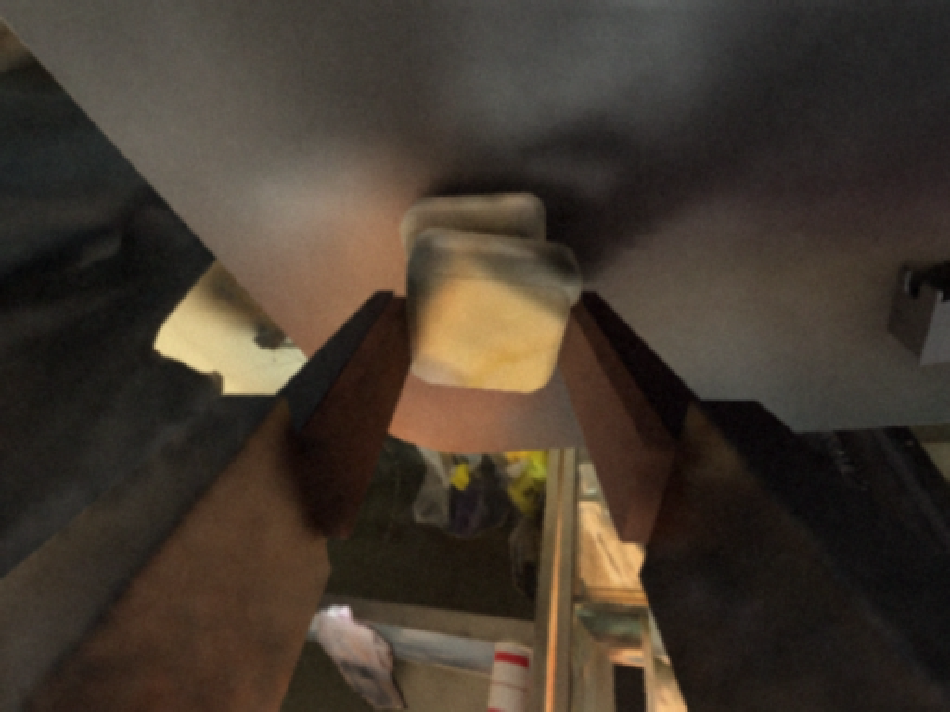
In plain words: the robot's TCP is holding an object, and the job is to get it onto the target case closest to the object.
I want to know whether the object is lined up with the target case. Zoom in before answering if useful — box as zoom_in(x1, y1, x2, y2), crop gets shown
zoom_in(370, 140, 670, 440)
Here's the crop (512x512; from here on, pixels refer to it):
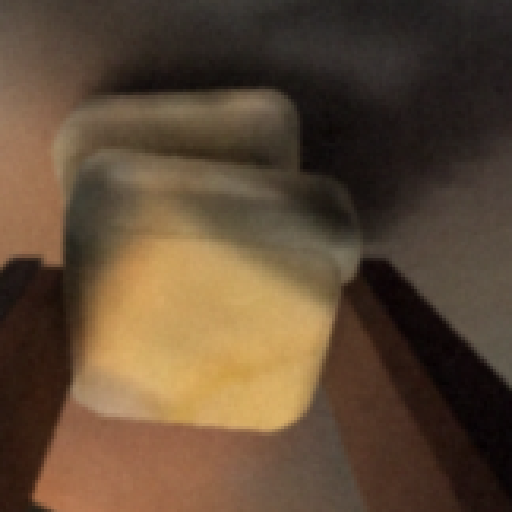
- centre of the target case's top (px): x=173, y=246
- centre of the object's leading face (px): x=200, y=277
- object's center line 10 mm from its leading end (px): x=200, y=325
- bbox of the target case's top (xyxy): [49, 142, 280, 332]
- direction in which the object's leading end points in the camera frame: [0.02, -0.68, 0.73]
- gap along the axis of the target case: 7.4 mm
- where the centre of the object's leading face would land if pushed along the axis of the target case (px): x=209, y=246
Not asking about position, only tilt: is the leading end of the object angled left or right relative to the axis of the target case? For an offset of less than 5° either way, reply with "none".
left
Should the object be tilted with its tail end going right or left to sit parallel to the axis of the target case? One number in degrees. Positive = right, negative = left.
-9
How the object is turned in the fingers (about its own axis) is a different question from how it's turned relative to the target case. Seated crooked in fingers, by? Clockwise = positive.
+7°
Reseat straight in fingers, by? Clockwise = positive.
-7°
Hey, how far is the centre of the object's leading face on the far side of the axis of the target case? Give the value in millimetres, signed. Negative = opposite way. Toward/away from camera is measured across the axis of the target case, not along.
-2.0
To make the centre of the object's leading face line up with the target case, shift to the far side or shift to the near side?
far side
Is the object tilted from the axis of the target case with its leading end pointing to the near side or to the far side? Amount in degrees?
far side, 4°
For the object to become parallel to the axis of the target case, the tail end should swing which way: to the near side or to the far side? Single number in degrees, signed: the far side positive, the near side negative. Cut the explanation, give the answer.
4
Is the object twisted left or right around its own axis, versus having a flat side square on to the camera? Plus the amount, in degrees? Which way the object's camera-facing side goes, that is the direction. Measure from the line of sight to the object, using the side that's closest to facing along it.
right, 7°
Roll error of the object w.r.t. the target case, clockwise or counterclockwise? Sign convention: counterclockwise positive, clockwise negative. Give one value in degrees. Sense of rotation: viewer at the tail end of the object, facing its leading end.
-13
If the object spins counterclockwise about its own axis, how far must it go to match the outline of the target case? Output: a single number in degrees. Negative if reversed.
13
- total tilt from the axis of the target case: 10°
